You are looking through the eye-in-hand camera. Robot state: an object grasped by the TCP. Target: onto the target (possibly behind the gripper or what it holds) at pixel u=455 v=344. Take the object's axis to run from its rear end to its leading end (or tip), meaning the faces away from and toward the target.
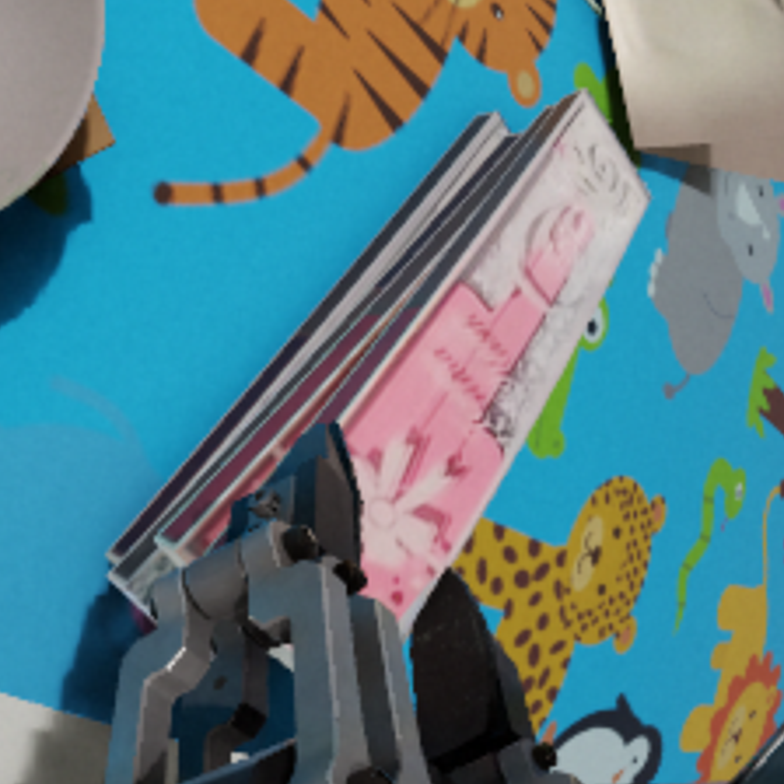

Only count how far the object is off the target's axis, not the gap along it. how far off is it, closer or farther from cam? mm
closer, 9.9 mm
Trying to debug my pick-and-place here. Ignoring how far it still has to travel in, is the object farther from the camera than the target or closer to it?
Closer
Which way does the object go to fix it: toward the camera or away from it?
Away from the camera, 9.9 mm.
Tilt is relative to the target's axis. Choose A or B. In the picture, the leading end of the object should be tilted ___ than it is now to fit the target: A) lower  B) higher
B
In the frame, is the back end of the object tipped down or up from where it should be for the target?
up
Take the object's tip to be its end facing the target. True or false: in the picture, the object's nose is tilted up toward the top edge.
False
